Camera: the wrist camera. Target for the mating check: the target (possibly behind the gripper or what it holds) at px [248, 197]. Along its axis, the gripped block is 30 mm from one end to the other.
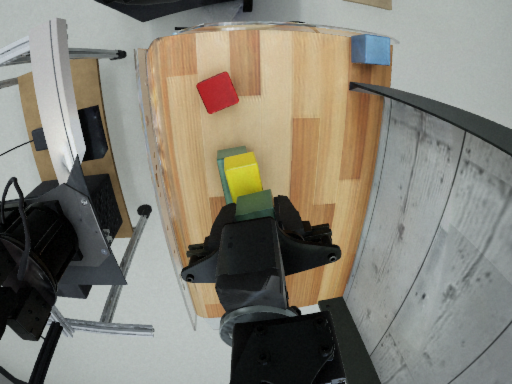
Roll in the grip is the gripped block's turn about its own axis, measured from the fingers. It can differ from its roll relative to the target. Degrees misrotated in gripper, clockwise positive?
-4°
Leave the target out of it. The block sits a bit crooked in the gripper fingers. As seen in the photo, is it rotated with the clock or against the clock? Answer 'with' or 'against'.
against
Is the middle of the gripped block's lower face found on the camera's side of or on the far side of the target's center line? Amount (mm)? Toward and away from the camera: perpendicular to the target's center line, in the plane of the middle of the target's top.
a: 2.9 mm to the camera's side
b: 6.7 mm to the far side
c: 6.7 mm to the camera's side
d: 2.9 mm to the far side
b
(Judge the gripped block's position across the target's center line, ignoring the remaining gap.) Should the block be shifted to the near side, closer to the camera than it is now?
Yes
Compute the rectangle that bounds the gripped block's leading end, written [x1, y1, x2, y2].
[236, 188, 278, 224]
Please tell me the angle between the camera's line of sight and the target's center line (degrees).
29
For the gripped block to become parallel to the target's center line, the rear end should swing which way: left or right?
right
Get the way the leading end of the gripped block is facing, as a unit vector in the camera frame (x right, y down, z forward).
[-0.01, -0.47, 0.88]
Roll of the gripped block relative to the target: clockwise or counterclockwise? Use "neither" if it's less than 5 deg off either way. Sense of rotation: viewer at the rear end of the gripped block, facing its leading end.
neither
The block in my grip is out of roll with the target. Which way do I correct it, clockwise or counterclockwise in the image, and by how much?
Clockwise, by 3°.
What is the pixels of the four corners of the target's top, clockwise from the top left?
[223, 169], [257, 162], [269, 221], [239, 228]
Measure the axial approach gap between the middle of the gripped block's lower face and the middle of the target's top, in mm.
8.1
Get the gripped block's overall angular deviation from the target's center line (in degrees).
6
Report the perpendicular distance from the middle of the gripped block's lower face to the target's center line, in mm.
9.2
